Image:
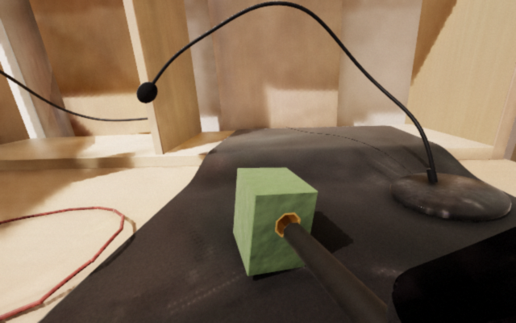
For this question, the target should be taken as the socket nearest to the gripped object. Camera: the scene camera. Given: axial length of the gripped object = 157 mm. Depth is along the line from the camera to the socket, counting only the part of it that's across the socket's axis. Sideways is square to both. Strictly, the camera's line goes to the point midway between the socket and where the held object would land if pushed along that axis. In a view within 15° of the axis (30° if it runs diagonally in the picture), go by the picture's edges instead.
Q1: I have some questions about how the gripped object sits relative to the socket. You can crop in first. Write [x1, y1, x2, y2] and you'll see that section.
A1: [230, 200, 340, 310]
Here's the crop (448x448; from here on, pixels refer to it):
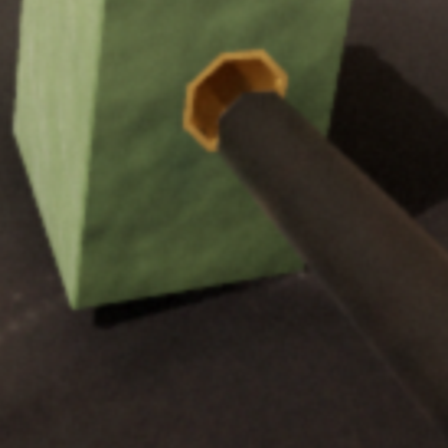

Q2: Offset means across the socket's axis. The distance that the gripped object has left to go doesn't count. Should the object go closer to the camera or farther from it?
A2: Closer

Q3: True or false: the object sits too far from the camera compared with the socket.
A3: True

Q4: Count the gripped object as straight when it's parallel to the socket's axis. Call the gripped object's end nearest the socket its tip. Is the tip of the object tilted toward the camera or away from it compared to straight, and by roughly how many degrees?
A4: Away from the camera, 8°

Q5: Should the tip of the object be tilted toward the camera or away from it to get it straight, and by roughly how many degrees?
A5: Toward the camera, 8°
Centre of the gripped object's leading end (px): (252, 127)
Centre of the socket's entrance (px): (235, 101)
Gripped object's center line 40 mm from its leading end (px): (387, 273)
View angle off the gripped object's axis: 35°
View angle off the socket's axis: 42°
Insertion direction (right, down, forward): [-0.30, -0.29, 0.91]
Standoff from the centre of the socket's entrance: 3.4 mm
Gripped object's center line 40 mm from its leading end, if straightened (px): (393, 314)
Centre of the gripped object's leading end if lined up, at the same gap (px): (244, 112)
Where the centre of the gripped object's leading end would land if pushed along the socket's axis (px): (243, 115)
